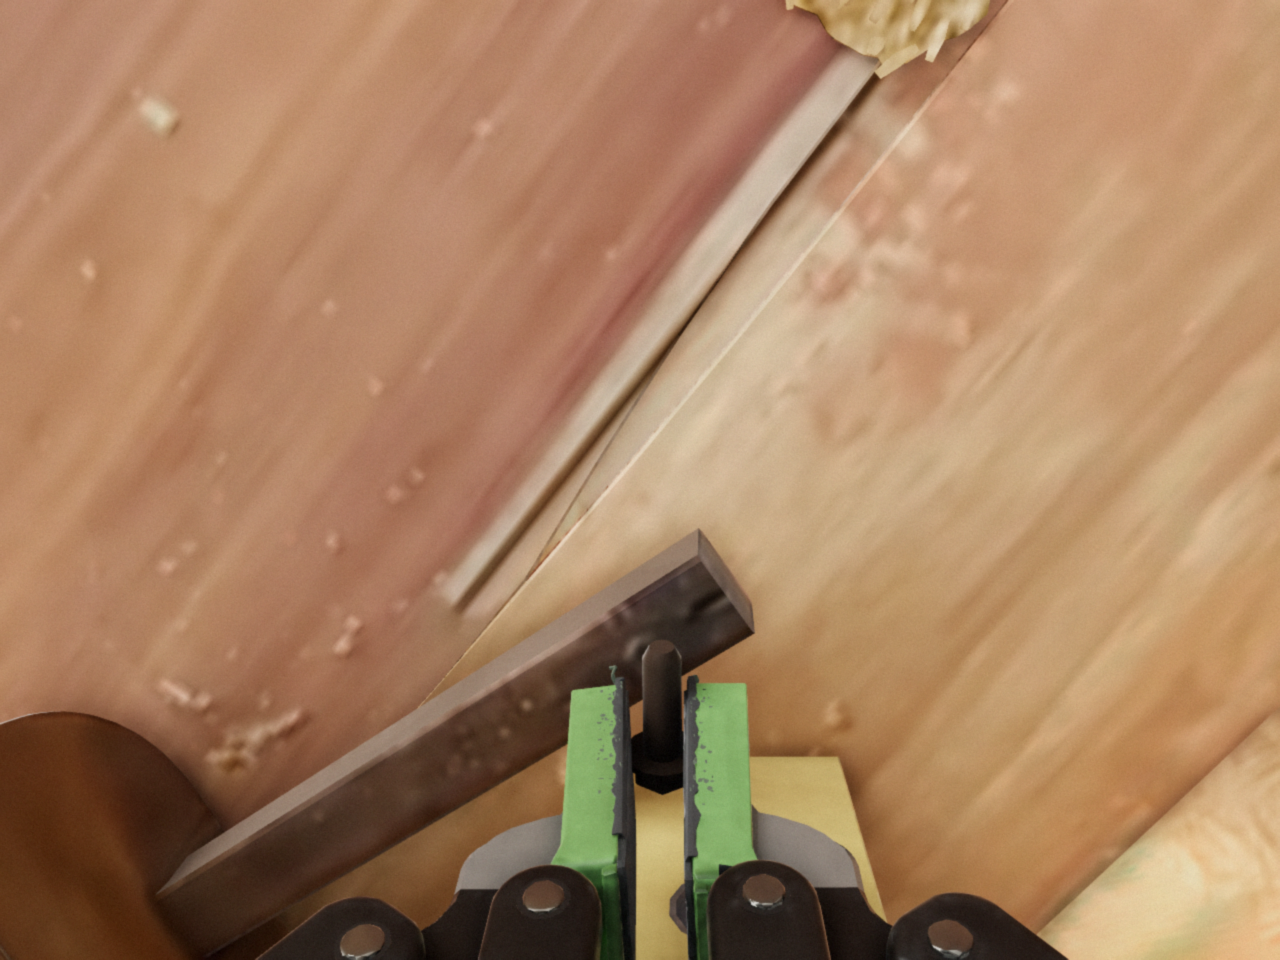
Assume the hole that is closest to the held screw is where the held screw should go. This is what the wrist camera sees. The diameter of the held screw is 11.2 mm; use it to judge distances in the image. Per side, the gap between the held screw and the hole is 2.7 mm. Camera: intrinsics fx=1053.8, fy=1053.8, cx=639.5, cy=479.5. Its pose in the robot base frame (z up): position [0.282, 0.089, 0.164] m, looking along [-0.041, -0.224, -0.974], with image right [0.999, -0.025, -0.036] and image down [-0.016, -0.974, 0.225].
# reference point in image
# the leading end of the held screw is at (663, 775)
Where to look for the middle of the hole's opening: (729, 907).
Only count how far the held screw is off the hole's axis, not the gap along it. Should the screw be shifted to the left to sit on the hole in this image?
No
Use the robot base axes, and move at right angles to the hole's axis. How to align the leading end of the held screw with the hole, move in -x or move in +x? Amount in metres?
0.0097 m +x
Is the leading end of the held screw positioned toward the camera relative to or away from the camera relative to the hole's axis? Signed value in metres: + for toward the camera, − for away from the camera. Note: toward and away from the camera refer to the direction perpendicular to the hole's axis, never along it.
0.0023
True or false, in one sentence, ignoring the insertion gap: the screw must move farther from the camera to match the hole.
True, it must move farther from the camera.
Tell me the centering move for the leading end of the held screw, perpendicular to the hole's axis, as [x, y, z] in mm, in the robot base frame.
[9.7, 0.0, -2.2]
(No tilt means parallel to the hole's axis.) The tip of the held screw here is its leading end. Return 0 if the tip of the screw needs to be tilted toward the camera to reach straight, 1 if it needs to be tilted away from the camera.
0
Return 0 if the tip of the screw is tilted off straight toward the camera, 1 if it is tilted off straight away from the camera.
1
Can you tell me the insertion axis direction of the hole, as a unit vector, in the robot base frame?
[0.00, -1.00, 0.00]
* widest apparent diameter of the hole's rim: 107 px
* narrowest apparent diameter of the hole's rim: 66 px
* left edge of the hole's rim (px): (675, 907)
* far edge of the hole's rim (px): (727, 875)
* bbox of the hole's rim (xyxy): [676, 875, 782, 942]
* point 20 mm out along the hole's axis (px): (728, 790)
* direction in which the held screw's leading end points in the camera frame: [0.02, 0.91, 0.40]
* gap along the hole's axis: 0.0236 m
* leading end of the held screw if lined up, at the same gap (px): (728, 768)
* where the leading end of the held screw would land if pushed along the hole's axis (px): (666, 916)
